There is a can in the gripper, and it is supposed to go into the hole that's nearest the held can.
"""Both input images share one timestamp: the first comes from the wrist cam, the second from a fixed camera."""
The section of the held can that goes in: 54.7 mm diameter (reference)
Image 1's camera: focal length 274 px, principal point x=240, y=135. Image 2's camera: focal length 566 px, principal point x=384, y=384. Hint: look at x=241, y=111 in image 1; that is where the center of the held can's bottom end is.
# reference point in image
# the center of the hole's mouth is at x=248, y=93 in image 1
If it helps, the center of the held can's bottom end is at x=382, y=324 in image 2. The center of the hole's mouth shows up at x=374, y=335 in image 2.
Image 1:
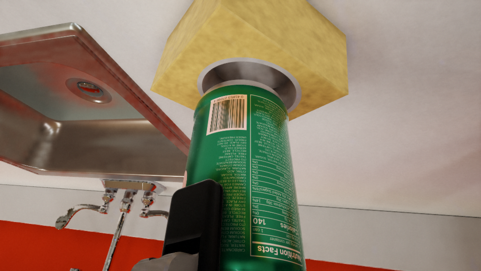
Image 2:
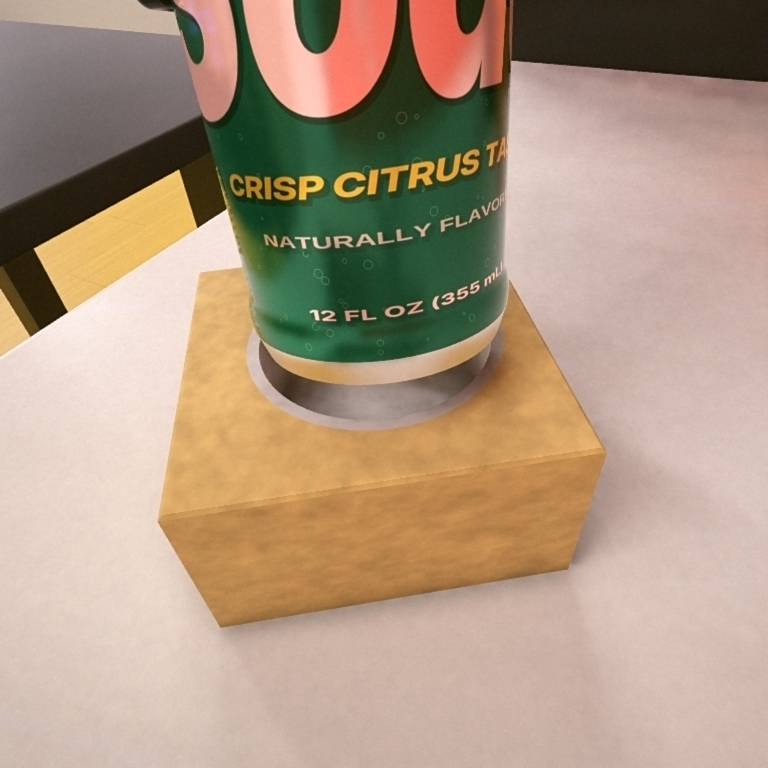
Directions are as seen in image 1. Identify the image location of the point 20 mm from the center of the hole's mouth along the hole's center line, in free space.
x=244, y=123
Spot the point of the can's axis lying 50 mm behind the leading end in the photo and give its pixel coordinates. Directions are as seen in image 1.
x=238, y=187
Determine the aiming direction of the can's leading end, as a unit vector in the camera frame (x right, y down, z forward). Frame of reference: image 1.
[0.03, -0.80, 0.60]
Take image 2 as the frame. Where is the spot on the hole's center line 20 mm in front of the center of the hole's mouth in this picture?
x=367, y=263
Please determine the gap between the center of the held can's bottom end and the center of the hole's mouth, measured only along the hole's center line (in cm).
0.8 cm
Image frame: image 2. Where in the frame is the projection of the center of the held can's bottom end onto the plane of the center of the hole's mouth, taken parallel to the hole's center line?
x=384, y=353
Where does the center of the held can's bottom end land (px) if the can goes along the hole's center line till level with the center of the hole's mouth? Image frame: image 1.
x=243, y=99
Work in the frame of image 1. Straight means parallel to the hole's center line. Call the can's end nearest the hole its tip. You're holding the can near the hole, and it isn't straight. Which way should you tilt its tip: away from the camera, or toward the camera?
toward
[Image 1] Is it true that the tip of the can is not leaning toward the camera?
Yes
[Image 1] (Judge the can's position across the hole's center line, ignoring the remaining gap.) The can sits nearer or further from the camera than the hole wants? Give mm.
Further, 7 mm.
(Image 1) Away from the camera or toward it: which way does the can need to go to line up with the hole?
toward
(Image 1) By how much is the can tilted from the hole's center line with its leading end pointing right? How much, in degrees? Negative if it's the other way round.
-5
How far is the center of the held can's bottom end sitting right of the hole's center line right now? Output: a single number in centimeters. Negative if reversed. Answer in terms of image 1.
-0.3
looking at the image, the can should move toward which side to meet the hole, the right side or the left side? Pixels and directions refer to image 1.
the right side
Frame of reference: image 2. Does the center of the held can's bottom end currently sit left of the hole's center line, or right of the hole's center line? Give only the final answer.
Right
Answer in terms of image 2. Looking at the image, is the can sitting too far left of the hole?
No
